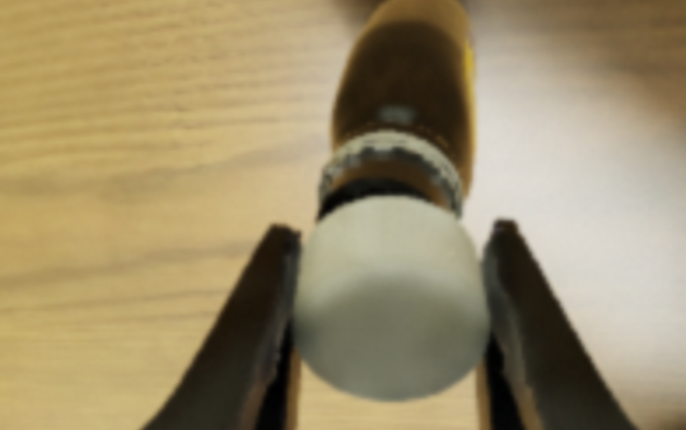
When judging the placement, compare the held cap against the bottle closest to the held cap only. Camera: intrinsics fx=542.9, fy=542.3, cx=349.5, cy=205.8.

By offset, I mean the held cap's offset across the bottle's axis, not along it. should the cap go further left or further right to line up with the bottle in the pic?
further left
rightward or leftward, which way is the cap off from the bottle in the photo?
rightward
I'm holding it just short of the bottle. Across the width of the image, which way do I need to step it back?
To the left.
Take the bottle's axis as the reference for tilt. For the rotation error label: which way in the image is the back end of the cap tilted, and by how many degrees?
Right, 8°
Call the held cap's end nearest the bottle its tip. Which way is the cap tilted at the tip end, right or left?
Left
